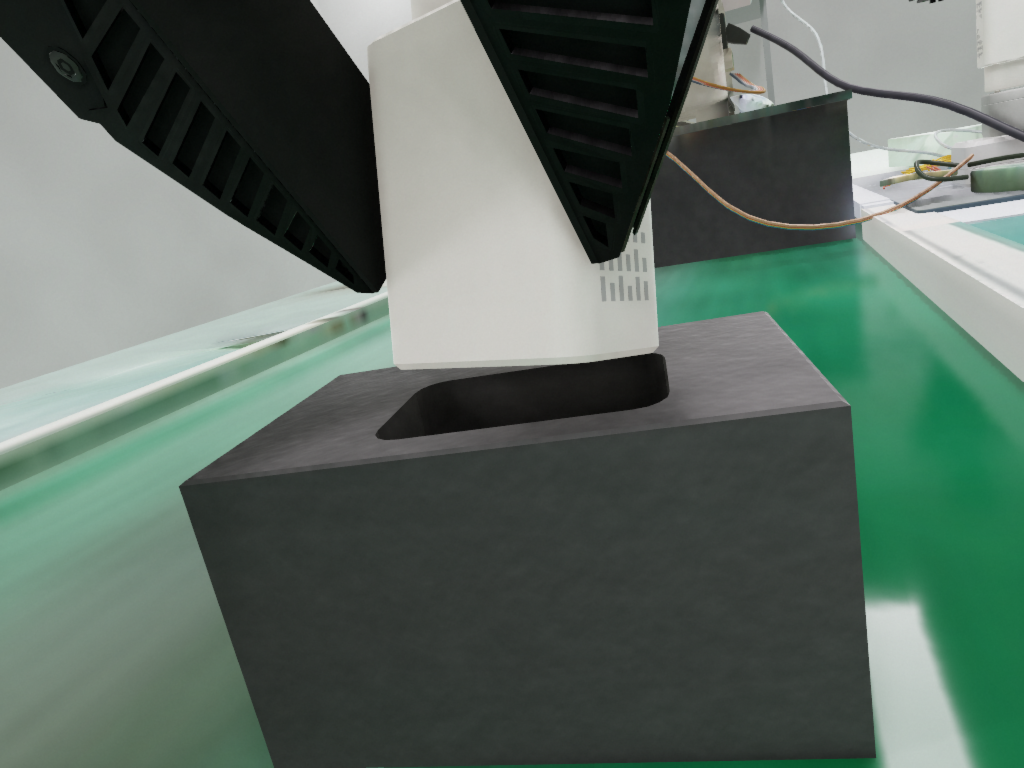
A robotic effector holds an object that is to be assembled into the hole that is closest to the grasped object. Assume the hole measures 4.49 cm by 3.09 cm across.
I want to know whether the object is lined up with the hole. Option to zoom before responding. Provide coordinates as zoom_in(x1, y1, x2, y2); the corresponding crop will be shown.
zoom_in(170, 10, 760, 600)
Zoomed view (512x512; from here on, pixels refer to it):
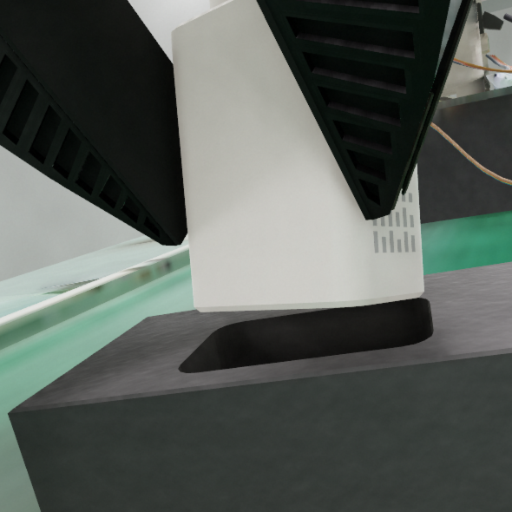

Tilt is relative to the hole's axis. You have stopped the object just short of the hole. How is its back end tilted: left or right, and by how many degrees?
Right, 7°

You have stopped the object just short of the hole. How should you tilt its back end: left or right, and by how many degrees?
Left, 7°

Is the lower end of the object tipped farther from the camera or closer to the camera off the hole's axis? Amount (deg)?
Closer, 11°

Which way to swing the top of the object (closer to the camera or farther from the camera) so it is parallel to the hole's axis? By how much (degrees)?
Closer, 11°

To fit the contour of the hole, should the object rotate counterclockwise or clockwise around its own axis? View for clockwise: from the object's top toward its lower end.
Counterclockwise

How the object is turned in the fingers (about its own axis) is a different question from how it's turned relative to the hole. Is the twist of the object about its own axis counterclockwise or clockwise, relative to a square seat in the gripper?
Clockwise

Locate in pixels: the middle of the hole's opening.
[309, 332]

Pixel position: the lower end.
[306, 305]

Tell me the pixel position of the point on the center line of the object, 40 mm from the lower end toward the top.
[290, 84]

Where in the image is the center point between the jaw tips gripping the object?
[292, 183]

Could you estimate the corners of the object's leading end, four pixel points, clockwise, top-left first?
[184, 314], [271, 303], [433, 297], [357, 308]

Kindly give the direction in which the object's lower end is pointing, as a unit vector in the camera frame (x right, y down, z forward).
[0.07, 0.99, 0.07]

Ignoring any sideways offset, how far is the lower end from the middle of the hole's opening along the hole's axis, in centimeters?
0.51 cm

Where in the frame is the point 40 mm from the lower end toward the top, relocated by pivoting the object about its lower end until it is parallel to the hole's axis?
[262, 78]

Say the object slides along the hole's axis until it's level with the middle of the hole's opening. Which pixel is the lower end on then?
[311, 331]
